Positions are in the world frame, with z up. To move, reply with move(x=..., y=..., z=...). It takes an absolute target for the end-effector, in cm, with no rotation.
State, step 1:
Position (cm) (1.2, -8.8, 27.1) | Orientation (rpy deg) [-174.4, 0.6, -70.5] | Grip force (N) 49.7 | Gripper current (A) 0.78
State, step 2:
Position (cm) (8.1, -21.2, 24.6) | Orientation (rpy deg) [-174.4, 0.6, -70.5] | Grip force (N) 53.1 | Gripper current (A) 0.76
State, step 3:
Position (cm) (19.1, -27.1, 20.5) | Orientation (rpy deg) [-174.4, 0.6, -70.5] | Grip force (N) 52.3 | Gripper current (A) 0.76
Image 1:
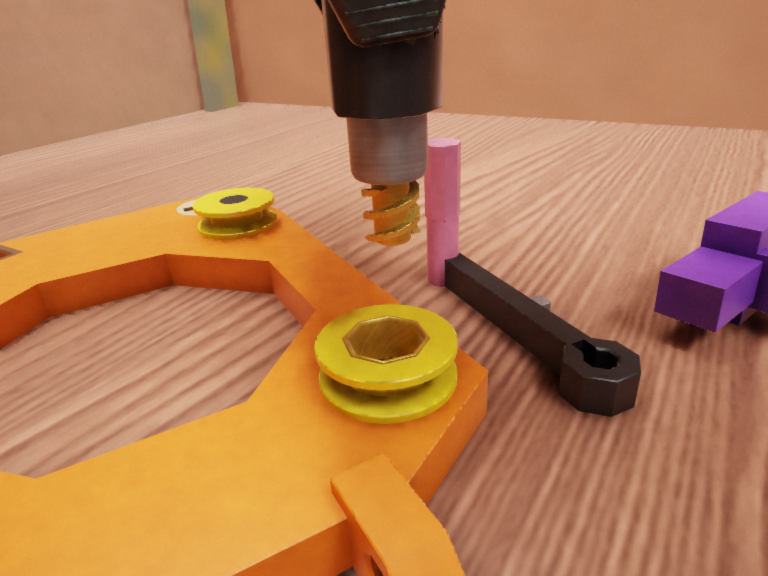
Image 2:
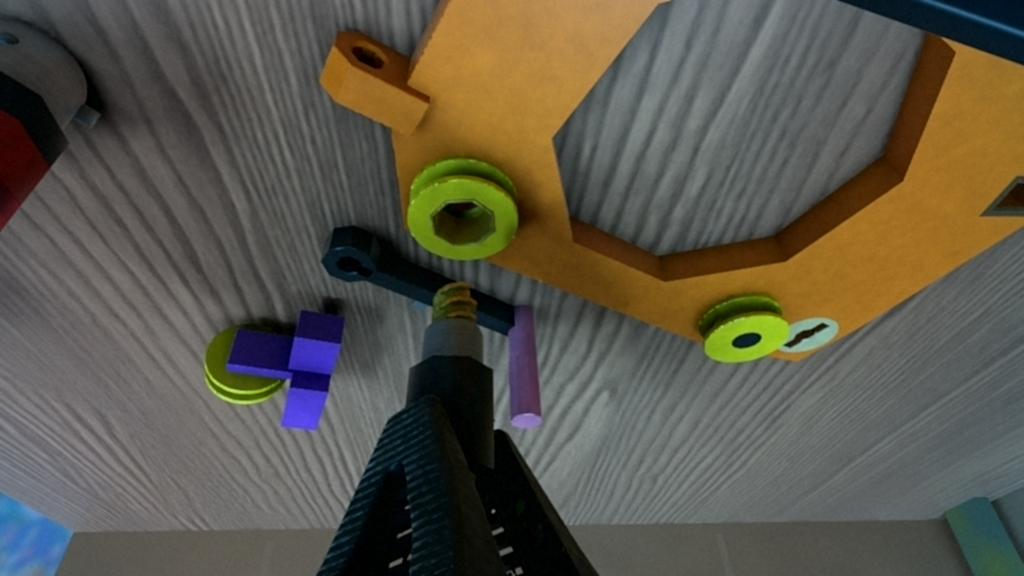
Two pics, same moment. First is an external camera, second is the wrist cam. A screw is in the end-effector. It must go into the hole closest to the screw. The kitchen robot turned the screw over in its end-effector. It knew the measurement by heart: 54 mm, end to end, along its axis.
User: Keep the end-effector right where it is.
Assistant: move(x=19.1, y=-27.1, z=20.5)
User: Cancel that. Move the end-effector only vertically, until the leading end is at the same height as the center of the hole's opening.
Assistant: move(x=19.1, y=-27.1, z=18.1)
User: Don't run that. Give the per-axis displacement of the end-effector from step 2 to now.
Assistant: (11.0, -5.9, -4.1)
